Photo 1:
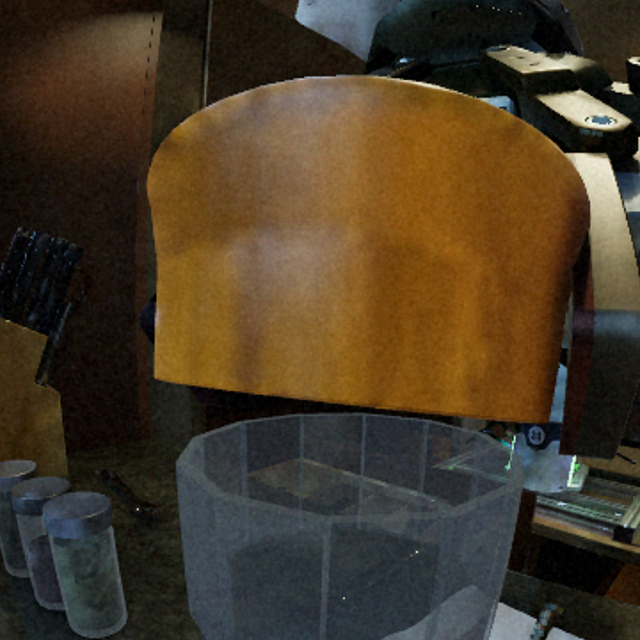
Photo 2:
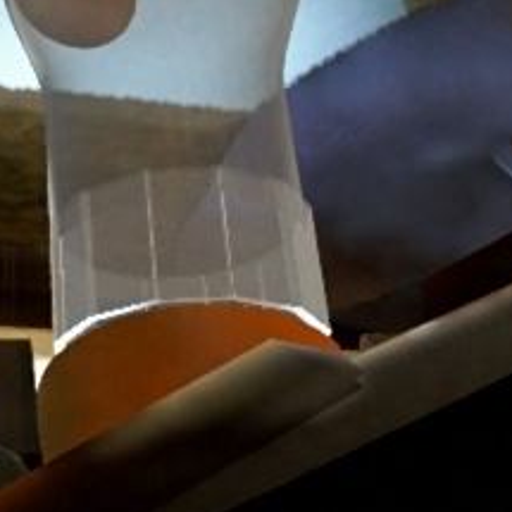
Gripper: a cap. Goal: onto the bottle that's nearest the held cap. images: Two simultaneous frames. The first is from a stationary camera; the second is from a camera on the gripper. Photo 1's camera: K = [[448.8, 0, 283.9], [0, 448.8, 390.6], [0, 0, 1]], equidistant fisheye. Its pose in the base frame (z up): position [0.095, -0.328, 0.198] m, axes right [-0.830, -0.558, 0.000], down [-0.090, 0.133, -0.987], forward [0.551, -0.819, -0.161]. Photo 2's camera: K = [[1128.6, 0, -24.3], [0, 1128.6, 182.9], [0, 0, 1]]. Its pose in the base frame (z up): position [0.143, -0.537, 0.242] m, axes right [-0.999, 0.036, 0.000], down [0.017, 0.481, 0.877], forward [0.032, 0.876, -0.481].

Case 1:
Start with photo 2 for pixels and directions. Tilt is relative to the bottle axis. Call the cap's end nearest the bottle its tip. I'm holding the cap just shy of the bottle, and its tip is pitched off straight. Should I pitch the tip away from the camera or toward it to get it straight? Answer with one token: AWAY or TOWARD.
TOWARD
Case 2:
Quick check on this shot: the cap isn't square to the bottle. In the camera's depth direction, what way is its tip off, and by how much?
Away from the camera, 10°
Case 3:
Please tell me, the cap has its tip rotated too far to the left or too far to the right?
Too far to the left.
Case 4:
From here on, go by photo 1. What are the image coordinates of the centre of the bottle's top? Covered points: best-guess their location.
(352, 448)
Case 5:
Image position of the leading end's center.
(350, 402)
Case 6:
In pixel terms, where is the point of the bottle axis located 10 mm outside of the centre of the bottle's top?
(354, 364)
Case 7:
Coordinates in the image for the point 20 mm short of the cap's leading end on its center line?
(365, 236)
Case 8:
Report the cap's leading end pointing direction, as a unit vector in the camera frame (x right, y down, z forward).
[-0.10, 0.99, 0.02]
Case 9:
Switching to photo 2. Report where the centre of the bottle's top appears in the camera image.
(188, 349)
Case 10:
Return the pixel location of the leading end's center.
(189, 385)
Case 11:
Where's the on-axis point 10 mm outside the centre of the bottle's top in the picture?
(194, 414)
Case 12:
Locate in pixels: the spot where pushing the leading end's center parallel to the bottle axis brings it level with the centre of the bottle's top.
(186, 350)
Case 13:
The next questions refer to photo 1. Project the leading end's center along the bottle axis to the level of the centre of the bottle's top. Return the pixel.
(349, 448)
